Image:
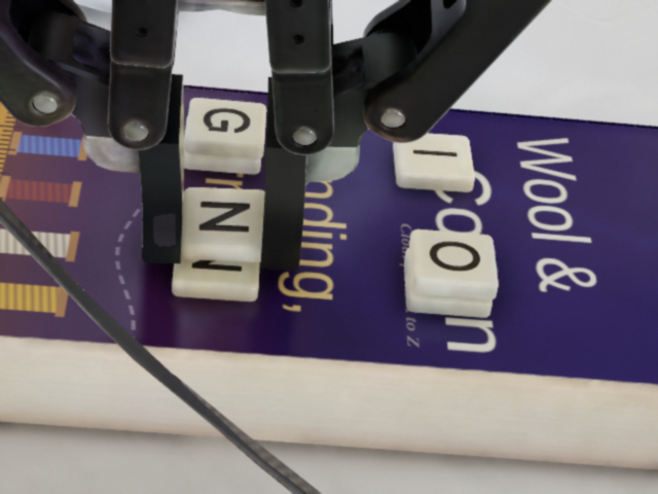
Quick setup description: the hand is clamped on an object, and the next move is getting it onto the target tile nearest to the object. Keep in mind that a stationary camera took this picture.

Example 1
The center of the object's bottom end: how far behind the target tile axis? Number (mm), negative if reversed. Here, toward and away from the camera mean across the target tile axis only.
7.4

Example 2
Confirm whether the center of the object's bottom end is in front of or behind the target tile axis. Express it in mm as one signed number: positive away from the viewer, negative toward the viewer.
7.4

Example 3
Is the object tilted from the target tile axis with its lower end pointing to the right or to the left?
Right

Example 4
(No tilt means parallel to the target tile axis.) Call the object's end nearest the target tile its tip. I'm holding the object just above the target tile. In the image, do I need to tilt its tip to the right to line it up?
No

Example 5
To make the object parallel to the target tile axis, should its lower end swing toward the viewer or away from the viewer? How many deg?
Toward, 10°

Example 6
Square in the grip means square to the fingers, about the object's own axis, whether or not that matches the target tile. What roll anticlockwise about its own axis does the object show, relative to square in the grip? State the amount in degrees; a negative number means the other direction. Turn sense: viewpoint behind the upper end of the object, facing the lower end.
1

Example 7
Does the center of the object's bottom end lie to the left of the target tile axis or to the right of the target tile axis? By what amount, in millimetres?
Right, 1.0 mm

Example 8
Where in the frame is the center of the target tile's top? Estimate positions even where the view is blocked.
[217, 257]

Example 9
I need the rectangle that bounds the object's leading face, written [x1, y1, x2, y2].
[179, 198, 267, 263]

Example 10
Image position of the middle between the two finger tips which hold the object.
[223, 232]

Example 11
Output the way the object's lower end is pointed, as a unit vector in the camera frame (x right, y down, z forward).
[-0.06, 0.67, 0.74]

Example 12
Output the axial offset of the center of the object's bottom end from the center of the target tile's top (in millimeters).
2.2 mm

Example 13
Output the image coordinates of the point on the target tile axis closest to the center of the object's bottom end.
[218, 249]

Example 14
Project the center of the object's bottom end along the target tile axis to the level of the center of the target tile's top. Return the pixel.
[223, 237]
